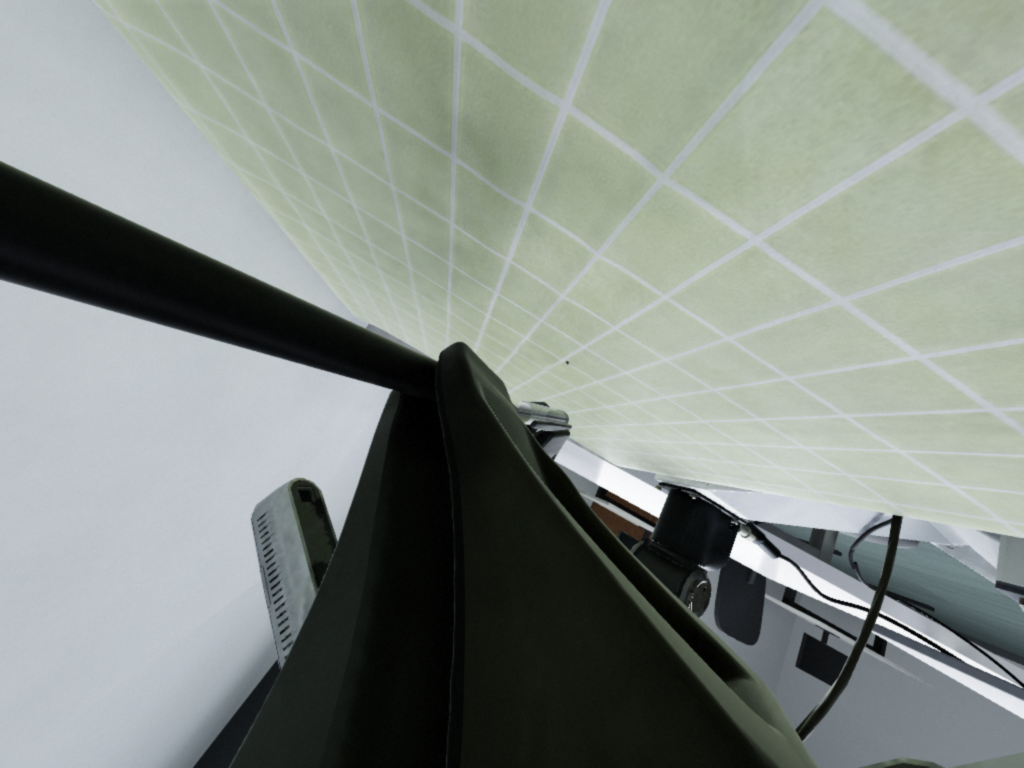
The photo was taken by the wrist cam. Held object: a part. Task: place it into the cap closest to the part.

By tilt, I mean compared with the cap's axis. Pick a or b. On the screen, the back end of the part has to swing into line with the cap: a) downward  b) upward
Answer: a
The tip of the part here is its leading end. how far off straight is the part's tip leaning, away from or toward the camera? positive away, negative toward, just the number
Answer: +10°
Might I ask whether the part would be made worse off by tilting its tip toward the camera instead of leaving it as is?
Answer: No
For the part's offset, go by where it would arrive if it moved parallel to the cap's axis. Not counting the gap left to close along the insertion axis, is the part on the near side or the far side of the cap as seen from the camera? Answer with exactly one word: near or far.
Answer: near
